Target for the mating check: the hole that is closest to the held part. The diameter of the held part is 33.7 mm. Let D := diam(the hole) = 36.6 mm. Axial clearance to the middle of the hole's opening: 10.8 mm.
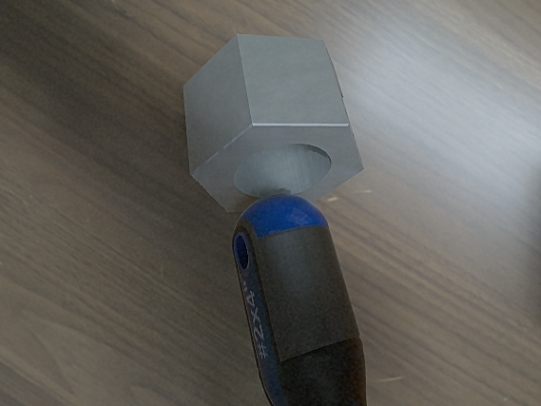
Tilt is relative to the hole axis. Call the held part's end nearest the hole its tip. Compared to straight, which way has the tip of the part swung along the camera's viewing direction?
Toward the camera

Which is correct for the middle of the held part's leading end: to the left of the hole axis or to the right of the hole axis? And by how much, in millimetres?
5.9 mm left

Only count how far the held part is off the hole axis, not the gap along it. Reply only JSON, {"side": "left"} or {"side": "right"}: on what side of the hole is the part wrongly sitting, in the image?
{"side": "left"}

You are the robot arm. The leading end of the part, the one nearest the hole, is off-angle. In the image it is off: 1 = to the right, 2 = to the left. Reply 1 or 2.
2

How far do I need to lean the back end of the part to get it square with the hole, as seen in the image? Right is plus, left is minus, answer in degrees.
-3°

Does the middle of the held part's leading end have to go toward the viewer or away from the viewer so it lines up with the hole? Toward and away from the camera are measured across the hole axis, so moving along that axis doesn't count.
Away

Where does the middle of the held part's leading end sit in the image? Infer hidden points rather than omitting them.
(271, 199)

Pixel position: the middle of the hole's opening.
(283, 172)

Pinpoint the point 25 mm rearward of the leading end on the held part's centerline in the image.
(288, 268)

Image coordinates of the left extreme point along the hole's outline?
(233, 182)

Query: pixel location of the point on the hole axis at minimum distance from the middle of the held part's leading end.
(288, 198)

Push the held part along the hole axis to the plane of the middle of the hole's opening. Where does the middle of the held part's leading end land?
(266, 173)

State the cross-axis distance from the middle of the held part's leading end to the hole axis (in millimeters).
6.1
